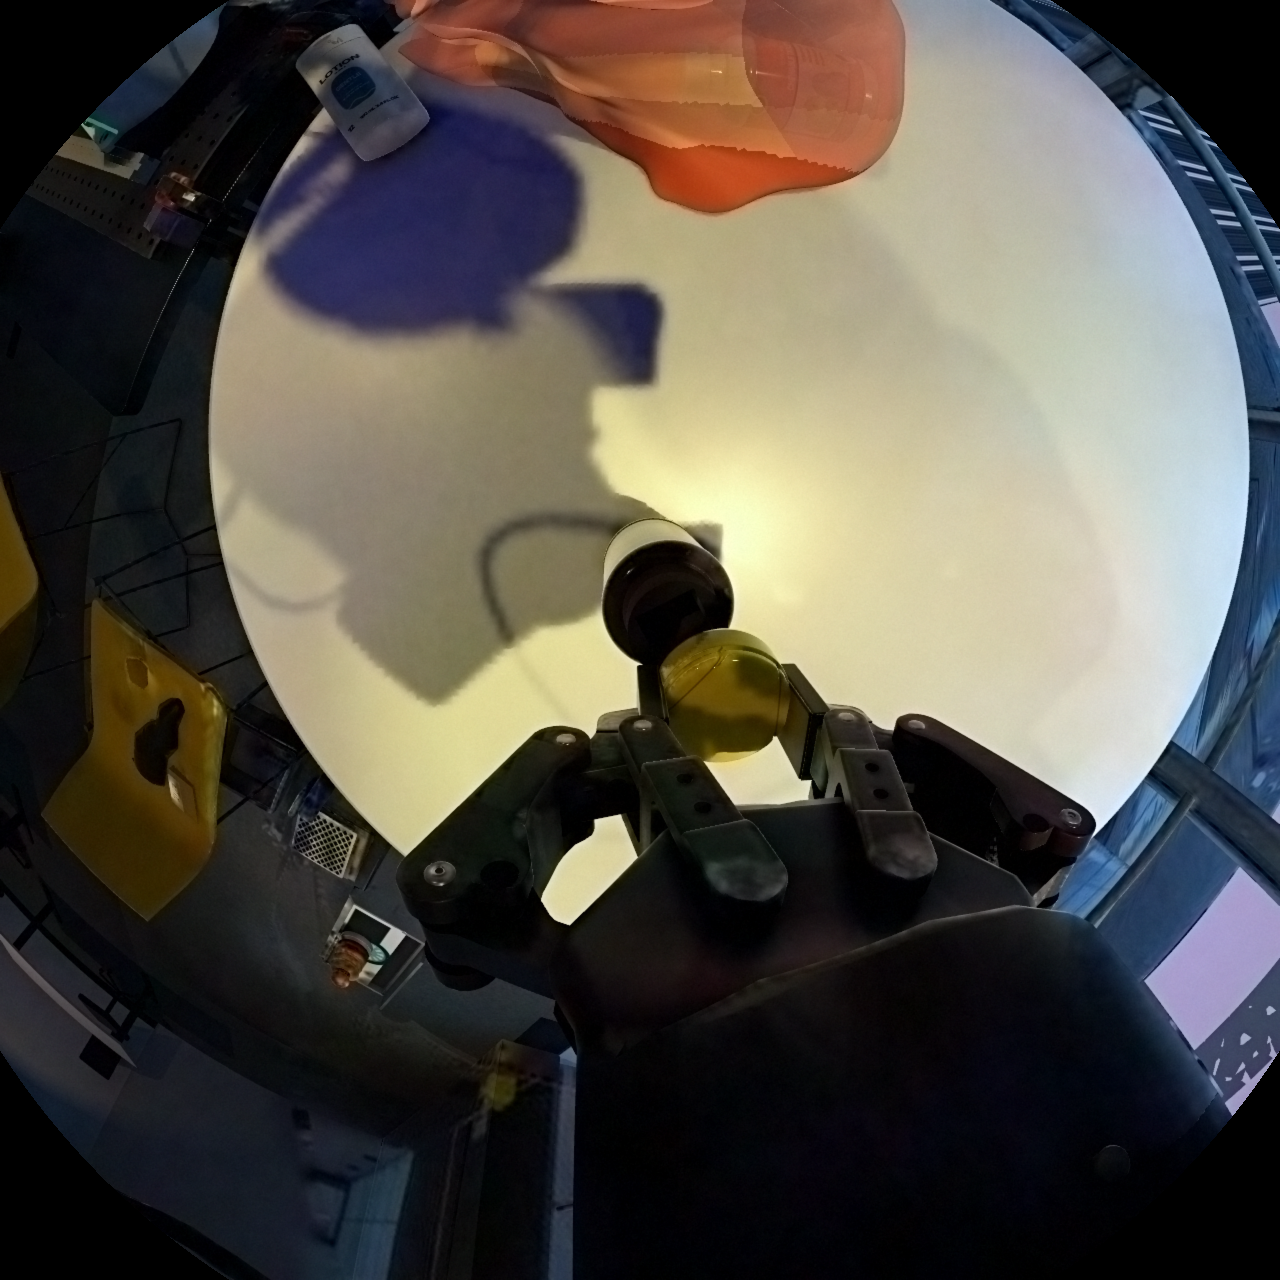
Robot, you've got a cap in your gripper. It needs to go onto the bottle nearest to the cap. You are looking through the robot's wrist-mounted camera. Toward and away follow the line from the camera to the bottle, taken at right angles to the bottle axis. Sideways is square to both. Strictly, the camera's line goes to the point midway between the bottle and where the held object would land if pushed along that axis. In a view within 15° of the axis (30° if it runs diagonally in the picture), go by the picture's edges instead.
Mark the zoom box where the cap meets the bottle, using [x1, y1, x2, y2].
[590, 550, 840, 800]
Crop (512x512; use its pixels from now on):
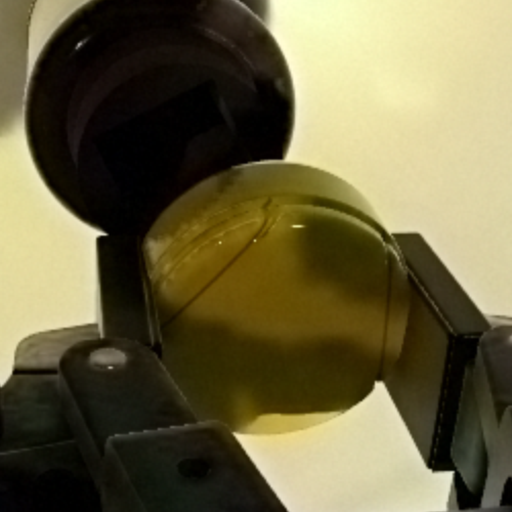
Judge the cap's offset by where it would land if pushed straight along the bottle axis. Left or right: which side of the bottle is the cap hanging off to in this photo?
right
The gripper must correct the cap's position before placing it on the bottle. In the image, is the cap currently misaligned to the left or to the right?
To the right
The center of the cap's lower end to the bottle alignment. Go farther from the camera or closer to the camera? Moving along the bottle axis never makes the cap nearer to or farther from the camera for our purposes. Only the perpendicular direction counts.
closer
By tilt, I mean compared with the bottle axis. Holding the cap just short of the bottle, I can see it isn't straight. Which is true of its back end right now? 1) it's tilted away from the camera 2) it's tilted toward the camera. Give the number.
1
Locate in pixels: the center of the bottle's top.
(181, 165)
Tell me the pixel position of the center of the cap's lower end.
(263, 275)
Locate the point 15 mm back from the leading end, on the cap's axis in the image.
(281, 333)
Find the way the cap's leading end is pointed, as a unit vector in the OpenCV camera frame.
[-0.05, -0.49, 0.87]
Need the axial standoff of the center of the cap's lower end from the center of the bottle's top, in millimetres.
10.8 mm
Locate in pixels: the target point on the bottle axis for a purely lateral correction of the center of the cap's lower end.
(189, 188)
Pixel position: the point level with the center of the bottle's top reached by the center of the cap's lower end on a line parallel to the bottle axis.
(251, 247)
